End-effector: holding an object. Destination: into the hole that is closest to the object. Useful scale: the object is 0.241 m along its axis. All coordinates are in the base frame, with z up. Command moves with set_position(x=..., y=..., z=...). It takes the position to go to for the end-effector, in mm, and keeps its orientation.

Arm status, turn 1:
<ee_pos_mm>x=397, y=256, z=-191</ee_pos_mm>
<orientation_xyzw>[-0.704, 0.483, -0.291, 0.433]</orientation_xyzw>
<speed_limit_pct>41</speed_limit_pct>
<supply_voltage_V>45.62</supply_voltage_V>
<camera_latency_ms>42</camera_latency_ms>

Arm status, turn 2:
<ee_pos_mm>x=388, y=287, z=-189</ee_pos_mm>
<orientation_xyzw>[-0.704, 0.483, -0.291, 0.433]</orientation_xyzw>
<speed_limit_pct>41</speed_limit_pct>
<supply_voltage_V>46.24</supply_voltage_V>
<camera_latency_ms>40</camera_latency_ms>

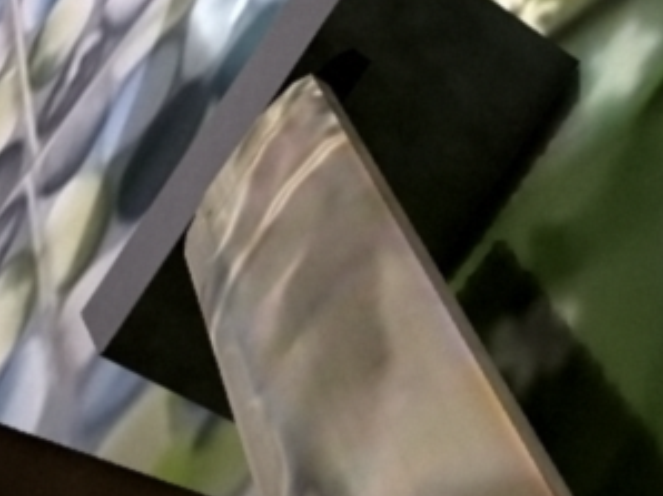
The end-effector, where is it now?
x=388, y=287, z=-189
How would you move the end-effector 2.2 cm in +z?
set_position(x=388, y=287, z=-167)
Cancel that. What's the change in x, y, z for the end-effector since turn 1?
x=-9, y=31, z=2
